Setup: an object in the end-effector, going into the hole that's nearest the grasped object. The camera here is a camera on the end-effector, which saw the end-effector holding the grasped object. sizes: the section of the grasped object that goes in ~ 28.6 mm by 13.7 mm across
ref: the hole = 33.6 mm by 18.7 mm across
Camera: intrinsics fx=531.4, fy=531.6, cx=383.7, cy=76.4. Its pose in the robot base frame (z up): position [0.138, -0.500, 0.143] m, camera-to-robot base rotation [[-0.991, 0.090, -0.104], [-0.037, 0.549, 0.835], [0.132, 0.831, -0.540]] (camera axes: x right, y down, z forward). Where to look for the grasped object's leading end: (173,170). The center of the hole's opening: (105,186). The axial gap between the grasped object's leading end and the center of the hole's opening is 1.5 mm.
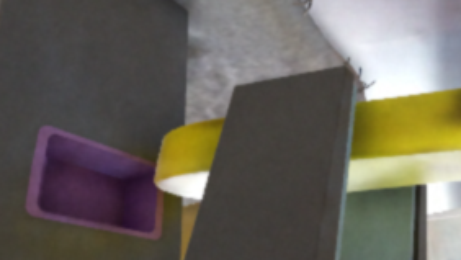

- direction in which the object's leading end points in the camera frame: [-0.91, 0.15, 0.38]
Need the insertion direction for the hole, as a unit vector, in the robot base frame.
[0.89, 0.46, 0.00]
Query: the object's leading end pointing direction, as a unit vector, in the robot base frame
[0.88, 0.44, -0.20]
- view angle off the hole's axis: 44°
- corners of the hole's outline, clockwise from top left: (48,131), (158,168), (154,234), (35,210)
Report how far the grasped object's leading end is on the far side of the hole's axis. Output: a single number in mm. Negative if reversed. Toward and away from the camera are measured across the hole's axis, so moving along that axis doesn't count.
22.9
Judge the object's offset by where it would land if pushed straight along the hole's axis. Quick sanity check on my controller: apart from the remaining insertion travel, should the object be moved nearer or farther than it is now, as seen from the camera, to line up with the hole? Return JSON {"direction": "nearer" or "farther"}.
{"direction": "nearer"}
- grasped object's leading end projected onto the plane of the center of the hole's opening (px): (169,171)
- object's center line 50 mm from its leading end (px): (323,153)
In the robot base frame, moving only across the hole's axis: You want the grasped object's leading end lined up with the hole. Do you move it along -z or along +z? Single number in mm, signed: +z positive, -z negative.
10.6
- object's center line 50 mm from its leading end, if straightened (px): (323,117)
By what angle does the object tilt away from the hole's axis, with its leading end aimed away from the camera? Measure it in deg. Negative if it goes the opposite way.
6
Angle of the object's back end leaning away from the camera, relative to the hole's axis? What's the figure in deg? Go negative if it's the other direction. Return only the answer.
-6
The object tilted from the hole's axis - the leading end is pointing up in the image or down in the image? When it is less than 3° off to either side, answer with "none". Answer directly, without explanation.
up
